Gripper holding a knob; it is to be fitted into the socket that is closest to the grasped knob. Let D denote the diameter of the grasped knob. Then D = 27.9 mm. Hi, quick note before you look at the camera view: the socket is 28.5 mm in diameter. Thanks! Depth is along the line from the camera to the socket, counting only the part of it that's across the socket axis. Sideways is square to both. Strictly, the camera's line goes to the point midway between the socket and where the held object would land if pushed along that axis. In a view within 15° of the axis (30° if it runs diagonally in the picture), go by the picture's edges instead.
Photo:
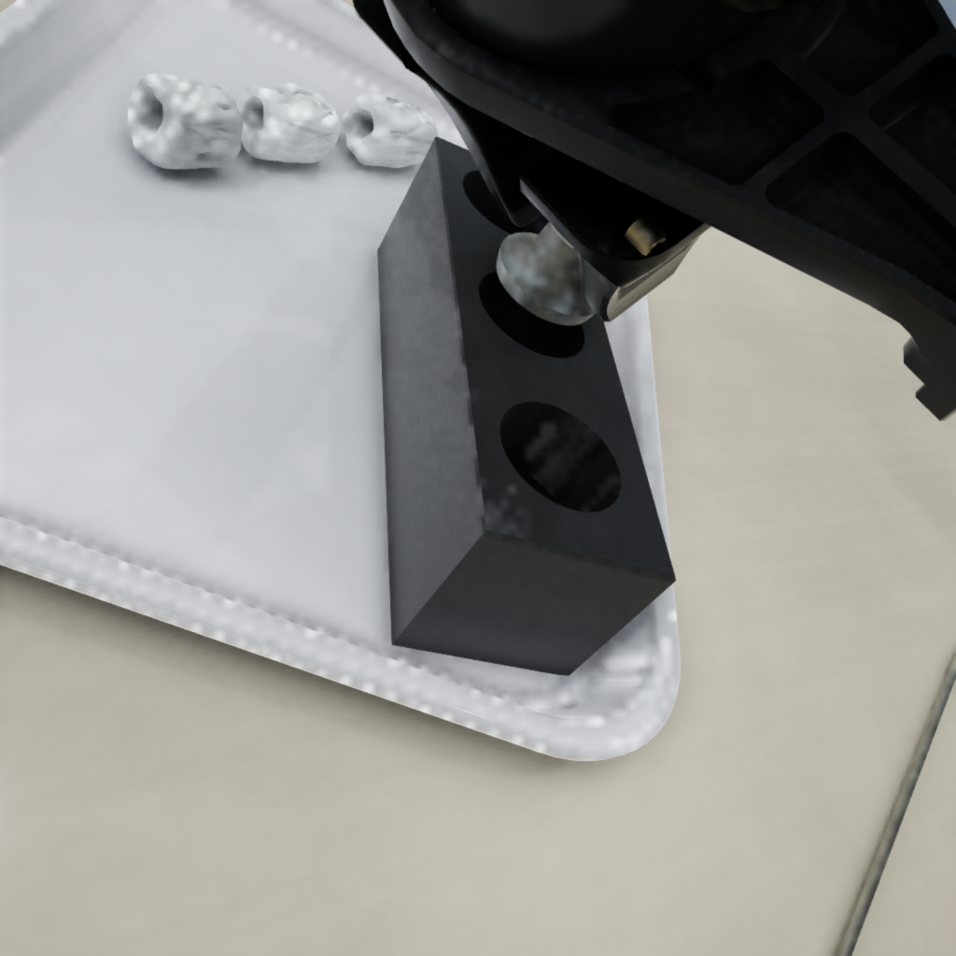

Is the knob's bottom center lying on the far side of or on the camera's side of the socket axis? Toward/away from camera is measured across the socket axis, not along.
far side

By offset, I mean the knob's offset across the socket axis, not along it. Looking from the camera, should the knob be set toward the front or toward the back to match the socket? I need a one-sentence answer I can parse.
It should be set toward the front.

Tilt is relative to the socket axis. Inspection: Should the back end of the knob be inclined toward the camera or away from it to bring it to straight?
The back end should be inclined 3° away from the camera.

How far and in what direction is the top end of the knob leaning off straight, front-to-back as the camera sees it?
3° toward the camera

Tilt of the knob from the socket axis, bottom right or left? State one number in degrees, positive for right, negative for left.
1

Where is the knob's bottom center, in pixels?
(545,285)

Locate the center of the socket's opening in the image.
(532,313)

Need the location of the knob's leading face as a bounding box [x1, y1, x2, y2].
[495, 246, 593, 326]

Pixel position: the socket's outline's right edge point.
(582,348)

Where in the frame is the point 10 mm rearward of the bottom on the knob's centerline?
(565,254)

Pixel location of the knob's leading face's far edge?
(561,262)

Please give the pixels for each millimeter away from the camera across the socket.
2.2

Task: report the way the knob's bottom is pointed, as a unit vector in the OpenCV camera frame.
[-0.43, 0.59, 0.69]

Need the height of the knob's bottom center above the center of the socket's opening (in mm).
3.6 mm

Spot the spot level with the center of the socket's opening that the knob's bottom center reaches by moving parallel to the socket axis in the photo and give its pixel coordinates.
(537,296)

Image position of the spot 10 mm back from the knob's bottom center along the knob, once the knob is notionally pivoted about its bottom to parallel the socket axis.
(567,253)
